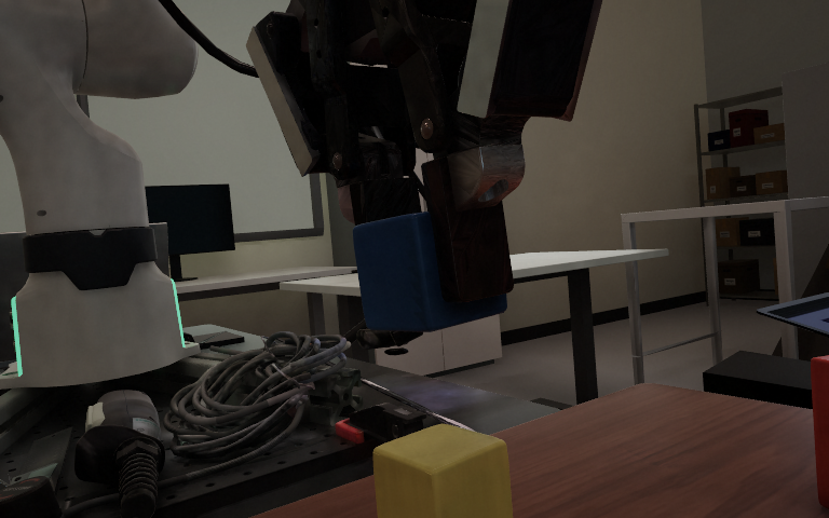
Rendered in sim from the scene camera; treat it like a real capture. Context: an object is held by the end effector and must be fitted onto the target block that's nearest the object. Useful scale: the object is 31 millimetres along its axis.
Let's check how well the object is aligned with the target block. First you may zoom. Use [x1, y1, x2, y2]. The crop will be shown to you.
[280, 58, 740, 518]
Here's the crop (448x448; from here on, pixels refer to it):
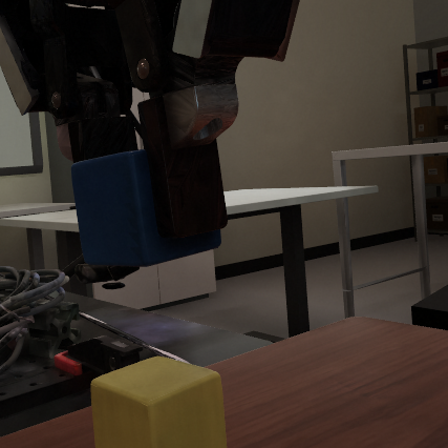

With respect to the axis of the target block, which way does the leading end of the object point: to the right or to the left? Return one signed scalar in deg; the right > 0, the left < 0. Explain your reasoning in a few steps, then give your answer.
Leading end at [152, 256]
30 mm back along its center line: [137, 155]
If it were straight, that would be at [144, 154]
The difference has a component of 6.5 px to the left
At about 3.41 px/mm, that's 6.5 / 3.41 = 1.9 mm
Its upper end leans asin(1.9 / 30) = 4° that way, so its leading end points to the right
=> 4

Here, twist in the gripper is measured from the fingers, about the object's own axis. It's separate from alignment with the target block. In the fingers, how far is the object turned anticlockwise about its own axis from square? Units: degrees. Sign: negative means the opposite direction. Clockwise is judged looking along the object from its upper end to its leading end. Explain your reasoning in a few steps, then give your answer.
Across its leading end, its midline runs from [111, 266] to [189, 247]
Square in the fingers, that would run from [112, 266] to [189, 247]
So it's rolled about 1° clockwise
=> -1

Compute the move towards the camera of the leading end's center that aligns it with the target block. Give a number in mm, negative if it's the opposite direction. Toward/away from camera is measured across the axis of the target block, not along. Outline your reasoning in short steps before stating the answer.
Leading end at [152, 256], target block at [154, 374]
Gap along the axis ≈ 35.8 mm
Pushed straight on, it lands at [162, 376]
Its miss has a component of 2.1 px nearer to the camera
Scale that way ≈ 1.14 px/mm
Offset = 2.1 / 1.14 = 1.8 mm
=> -1.8

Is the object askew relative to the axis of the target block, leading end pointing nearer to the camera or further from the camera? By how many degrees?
1° nearer
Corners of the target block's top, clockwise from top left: [86, 378], [157, 353], [223, 371], [150, 401]
